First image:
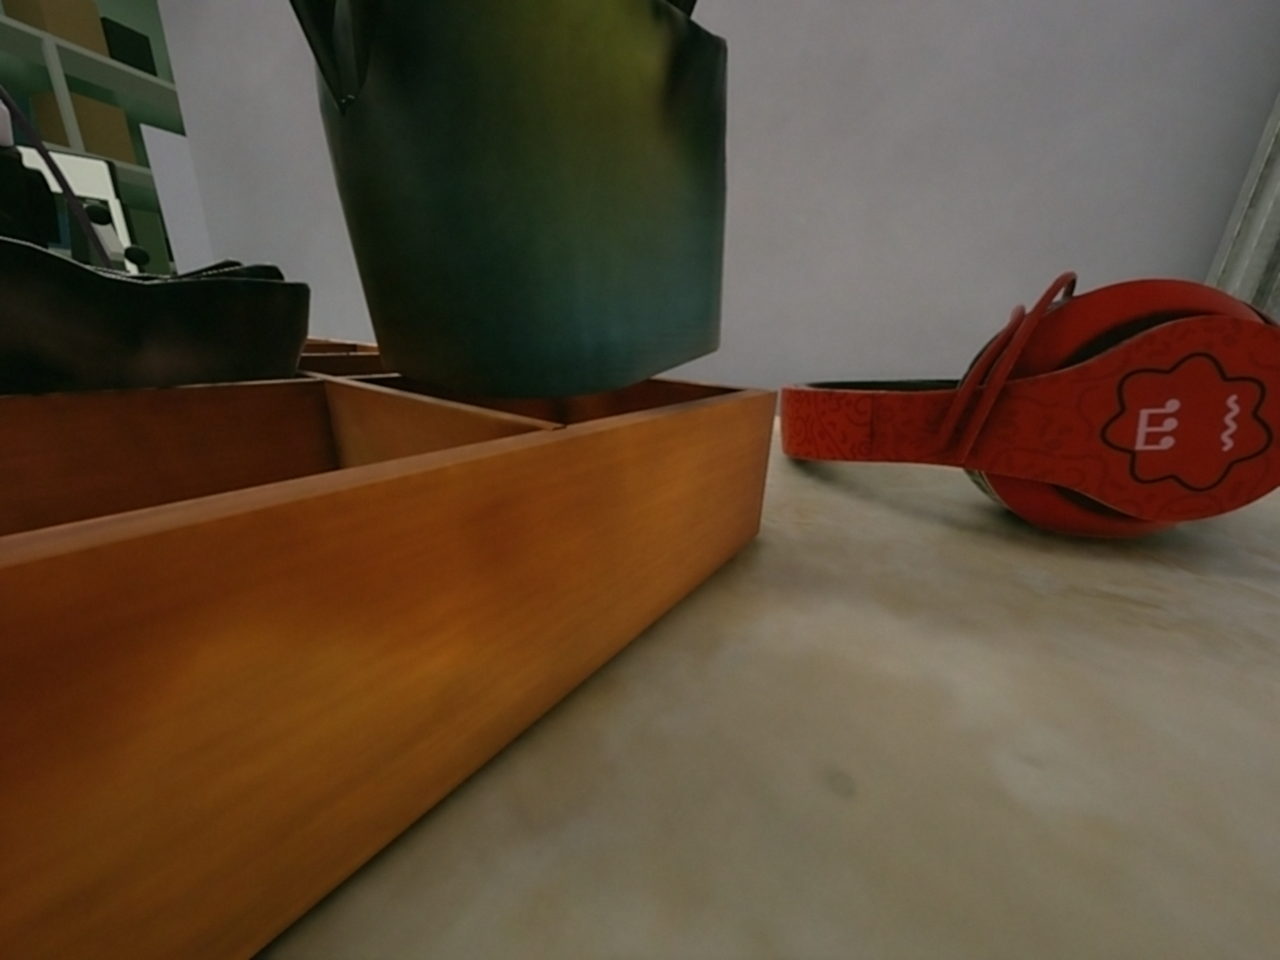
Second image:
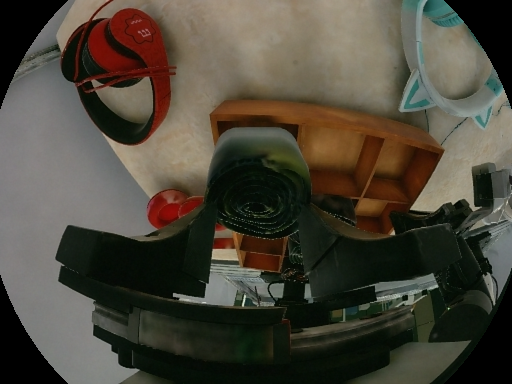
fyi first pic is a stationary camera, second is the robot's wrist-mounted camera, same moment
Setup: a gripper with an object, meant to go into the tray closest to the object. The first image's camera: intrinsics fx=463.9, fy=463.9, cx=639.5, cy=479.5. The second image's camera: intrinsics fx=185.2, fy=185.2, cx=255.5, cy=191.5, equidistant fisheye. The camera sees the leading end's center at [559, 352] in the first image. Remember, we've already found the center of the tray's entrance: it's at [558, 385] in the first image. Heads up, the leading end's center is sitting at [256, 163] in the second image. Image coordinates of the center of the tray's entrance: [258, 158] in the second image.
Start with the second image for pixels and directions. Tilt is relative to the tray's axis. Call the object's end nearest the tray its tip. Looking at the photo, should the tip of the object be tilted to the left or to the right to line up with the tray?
To the right.

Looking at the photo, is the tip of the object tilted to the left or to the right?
To the left.

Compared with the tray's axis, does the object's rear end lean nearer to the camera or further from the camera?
nearer

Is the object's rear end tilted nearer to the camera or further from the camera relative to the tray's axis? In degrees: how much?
nearer, 4°

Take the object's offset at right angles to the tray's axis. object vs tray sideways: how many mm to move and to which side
0.7 mm, right

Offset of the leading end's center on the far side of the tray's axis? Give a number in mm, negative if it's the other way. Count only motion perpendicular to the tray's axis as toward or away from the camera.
0.5
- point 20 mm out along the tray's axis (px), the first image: [557, 310]
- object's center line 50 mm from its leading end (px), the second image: [256, 198]
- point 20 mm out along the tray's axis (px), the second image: [255, 169]
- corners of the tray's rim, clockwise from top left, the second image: [216, 120], [302, 124], [293, 190], [226, 183]
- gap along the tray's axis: 9.0 mm
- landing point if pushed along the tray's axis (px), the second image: [258, 158]
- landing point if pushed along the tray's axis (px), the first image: [559, 384]

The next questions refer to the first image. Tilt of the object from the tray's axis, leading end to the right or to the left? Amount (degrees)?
right, 5°

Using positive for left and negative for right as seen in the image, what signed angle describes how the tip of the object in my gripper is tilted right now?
-5°
